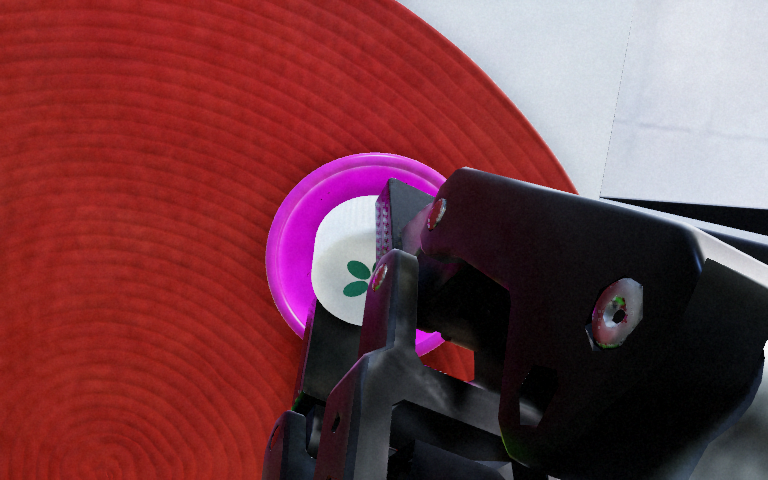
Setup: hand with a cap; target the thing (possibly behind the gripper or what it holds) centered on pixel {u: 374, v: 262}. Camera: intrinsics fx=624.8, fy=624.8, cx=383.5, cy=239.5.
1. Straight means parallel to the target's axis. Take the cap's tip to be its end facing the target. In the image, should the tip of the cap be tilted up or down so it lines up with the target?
down
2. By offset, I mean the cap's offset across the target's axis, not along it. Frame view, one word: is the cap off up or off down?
up
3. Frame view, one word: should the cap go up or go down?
down
